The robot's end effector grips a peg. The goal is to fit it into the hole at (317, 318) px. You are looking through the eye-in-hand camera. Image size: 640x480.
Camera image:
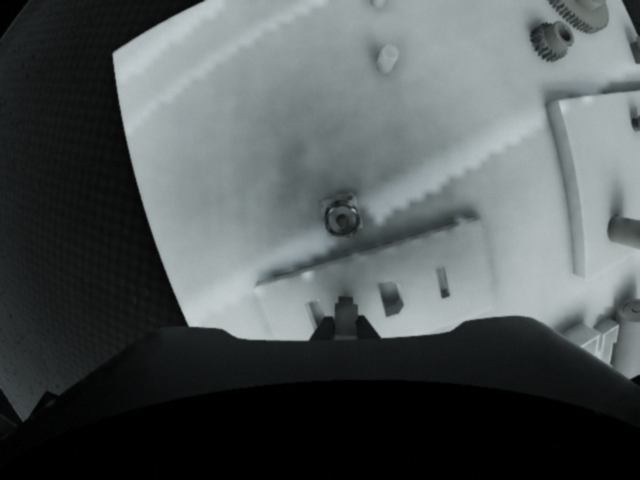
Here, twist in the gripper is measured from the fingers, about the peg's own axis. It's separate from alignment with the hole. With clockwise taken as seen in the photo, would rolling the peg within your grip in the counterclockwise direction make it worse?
No
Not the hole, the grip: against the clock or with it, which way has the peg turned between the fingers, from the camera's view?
with
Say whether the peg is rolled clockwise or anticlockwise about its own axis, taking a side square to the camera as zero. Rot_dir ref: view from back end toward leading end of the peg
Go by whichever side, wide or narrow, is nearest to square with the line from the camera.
Clockwise
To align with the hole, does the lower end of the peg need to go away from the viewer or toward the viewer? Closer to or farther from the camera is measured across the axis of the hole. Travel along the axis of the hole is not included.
Away
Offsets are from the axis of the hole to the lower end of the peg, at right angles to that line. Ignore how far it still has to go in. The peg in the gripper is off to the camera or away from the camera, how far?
To the camera, 4 mm.
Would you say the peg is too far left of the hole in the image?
No
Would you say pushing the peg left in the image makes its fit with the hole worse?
No
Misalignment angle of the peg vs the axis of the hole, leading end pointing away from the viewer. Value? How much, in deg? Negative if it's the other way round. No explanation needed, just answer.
-7
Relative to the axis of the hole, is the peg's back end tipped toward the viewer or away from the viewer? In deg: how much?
7° away
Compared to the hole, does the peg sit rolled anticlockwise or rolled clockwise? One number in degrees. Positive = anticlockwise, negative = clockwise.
-21
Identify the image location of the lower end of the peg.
[343, 313]
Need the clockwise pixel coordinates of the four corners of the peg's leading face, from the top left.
[338, 296], [352, 297], [349, 329], [335, 328]
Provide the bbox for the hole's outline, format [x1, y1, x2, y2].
[304, 299, 330, 337]
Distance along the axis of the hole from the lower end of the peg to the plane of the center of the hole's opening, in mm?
2 mm
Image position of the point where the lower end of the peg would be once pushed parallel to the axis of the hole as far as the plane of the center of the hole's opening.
[343, 312]
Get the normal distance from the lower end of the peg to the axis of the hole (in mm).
13
